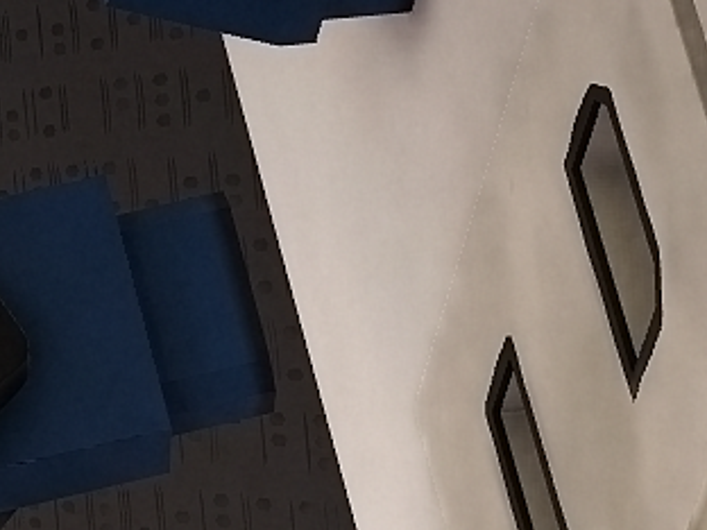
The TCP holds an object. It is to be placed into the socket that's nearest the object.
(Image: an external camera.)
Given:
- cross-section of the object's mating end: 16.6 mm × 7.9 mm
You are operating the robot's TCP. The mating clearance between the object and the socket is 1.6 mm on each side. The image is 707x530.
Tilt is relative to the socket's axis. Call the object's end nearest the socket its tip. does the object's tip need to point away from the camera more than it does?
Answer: yes
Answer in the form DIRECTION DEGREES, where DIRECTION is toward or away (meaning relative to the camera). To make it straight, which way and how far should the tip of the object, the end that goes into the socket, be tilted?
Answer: away 9
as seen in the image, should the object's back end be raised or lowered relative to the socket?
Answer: it should be raised.
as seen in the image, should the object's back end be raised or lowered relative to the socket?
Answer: it should be raised.
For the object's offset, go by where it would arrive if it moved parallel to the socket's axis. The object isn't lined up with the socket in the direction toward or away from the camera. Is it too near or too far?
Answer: Too far
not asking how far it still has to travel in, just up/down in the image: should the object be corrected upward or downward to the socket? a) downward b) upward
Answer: b
